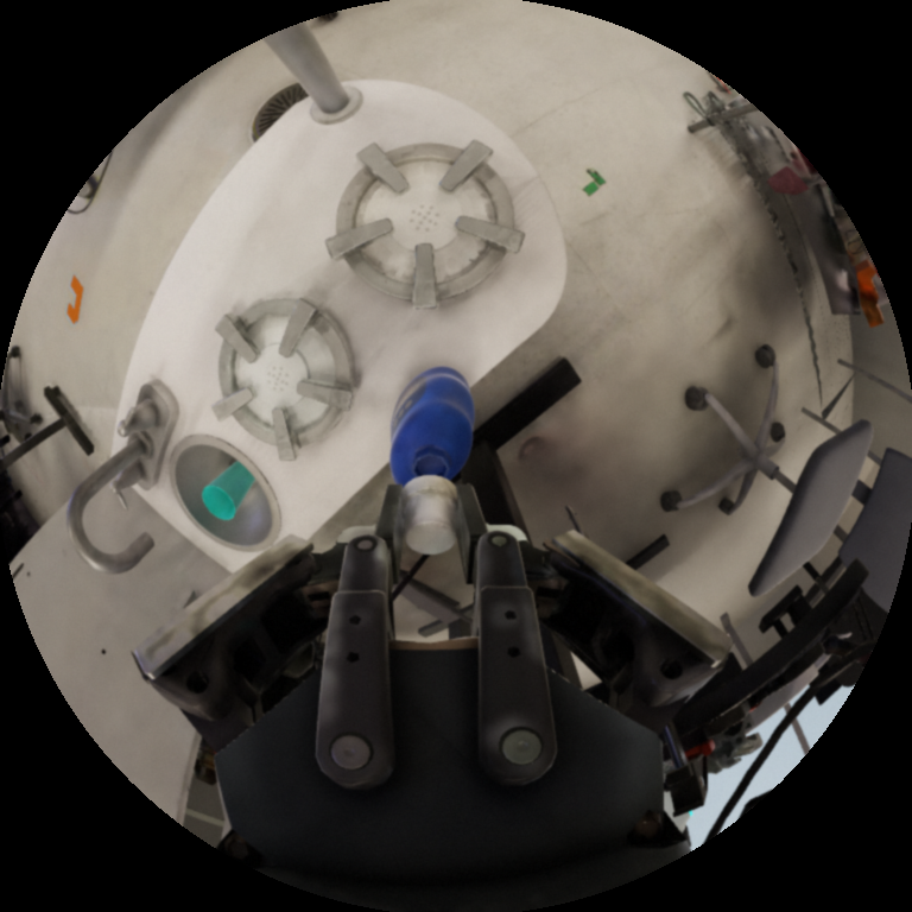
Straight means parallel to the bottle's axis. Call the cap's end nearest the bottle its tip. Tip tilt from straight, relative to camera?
7° toward the camera.
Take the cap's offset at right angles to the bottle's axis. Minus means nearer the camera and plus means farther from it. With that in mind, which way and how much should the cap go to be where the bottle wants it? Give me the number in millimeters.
+5.7 mm
